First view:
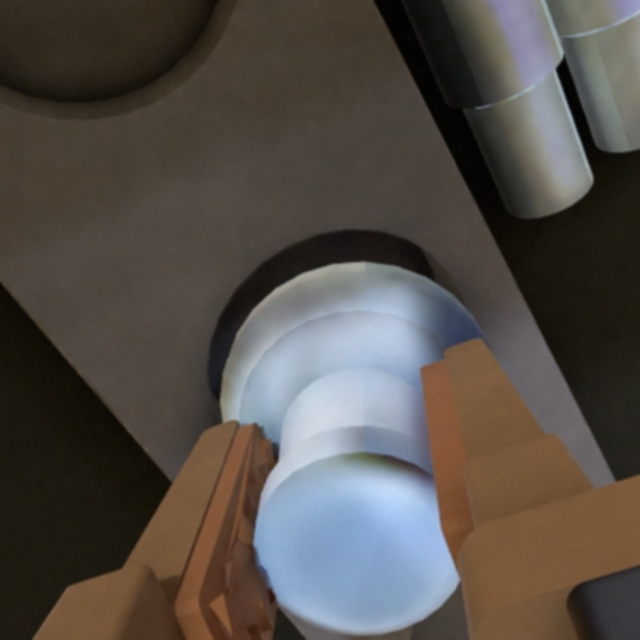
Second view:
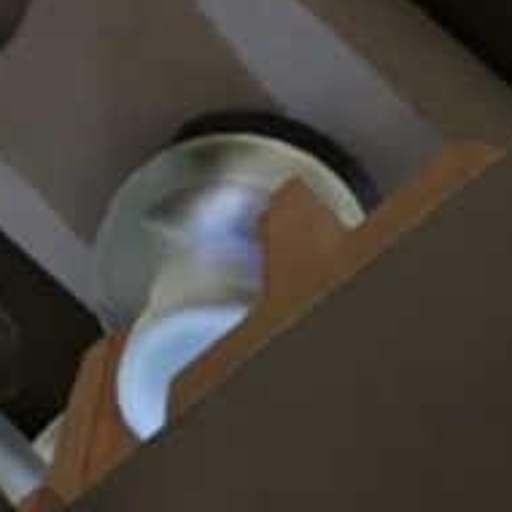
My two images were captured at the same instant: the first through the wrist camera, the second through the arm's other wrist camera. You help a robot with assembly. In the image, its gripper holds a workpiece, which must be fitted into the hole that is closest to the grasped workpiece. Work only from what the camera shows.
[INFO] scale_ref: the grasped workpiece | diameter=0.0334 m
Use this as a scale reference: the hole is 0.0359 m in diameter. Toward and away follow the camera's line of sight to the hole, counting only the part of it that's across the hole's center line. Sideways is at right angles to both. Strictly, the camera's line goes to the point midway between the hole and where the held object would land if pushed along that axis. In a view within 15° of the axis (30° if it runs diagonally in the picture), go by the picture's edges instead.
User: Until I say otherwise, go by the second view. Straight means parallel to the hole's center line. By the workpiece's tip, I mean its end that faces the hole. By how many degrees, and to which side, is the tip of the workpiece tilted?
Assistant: 12° to the left
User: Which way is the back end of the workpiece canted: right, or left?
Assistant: It's canted right.
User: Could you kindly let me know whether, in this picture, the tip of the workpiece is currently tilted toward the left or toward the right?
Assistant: The tip is tilted toward the left.
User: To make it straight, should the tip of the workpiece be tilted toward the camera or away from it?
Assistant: The tip should be tilted 14° toward the camera.
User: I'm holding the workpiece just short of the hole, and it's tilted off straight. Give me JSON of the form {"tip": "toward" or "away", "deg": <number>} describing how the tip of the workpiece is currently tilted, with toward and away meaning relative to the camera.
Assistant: {"tip": "away", "deg": 14}
